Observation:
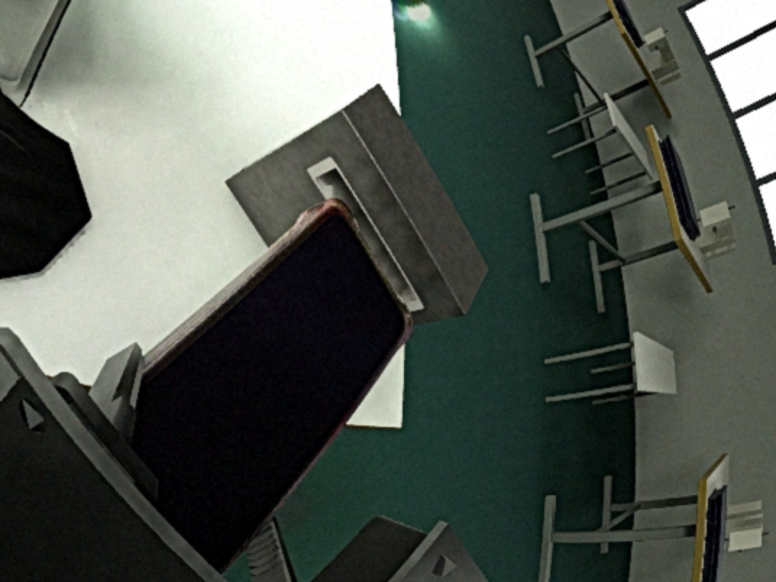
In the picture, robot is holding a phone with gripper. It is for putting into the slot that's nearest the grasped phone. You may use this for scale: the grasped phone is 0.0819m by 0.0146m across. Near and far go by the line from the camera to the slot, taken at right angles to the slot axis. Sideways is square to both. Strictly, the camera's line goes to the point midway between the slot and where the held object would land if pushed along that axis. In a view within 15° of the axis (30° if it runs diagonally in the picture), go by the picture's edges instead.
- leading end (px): x=370, y=263
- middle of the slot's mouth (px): x=367, y=240
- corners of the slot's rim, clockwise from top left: x=314, y=178, x=336, y=167, x=418, y=299, x=394, y=305
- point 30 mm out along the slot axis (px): x=339, y=272
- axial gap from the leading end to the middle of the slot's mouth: 14 mm
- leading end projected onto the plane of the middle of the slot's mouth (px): x=382, y=248
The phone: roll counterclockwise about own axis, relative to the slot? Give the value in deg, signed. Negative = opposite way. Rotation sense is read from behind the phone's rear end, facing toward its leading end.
-1
